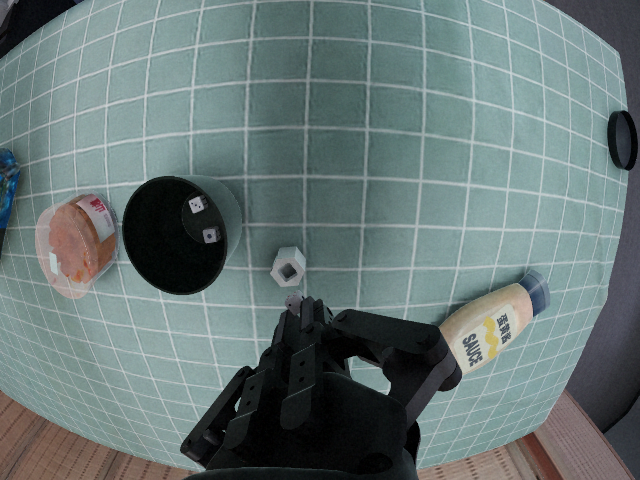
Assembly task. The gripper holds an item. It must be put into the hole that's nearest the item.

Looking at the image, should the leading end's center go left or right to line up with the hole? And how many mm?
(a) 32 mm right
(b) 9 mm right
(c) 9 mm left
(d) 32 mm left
c
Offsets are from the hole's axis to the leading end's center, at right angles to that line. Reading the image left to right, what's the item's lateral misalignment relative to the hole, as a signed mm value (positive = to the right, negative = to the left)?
+9 mm
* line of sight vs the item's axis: 24 degrees
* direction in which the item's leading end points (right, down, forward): [0.03, -0.19, 0.98]
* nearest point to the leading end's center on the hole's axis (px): (284, 289)
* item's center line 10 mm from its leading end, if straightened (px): (296, 306)
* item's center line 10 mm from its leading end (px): (295, 305)
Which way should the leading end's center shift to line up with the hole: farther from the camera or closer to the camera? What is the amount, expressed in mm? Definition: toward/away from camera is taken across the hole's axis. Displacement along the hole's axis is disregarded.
closer, 6 mm
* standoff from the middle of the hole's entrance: 28 mm
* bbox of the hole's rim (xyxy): [276, 262, 298, 282]
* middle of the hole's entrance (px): (287, 272)
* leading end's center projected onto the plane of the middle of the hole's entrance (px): (298, 281)
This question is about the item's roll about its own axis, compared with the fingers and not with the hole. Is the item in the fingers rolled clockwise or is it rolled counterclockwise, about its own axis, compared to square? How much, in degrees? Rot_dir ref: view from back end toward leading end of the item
clockwise, 1 degree
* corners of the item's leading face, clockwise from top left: (285, 296), (299, 288), (309, 301), (295, 309)
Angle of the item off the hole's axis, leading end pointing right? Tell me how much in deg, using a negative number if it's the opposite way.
4
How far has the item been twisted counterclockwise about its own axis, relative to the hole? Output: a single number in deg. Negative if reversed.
-1
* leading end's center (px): (297, 299)
